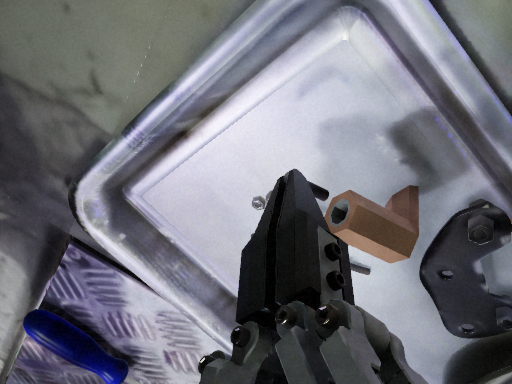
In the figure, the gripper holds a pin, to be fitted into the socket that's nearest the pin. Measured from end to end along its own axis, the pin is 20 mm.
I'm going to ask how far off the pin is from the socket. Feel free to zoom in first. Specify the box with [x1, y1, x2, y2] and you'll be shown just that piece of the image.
[260, 160, 360, 260]
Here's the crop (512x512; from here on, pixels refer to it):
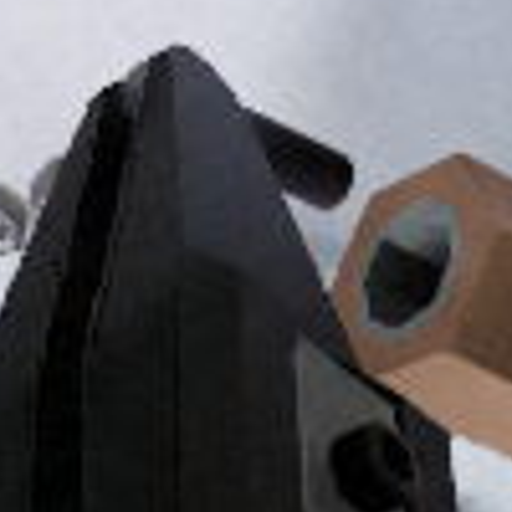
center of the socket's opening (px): [406, 269]
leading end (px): [335, 183]
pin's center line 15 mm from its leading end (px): [186, 112]
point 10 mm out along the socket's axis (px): [307, 220]
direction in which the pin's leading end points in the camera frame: [0.80, 0.35, 0.50]
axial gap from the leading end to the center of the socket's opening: 0.7 cm
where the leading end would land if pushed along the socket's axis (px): [403, 218]
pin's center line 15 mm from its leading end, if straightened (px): [180, 105]
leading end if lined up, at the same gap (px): [336, 234]

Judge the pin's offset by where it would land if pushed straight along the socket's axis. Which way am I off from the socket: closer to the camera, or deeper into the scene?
Deeper into the scene.

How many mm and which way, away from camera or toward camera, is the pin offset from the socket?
3 mm away from the camera.

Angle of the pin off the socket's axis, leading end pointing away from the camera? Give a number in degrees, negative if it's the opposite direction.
4.5

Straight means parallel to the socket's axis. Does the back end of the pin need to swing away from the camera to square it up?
Yes
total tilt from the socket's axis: 4.6°
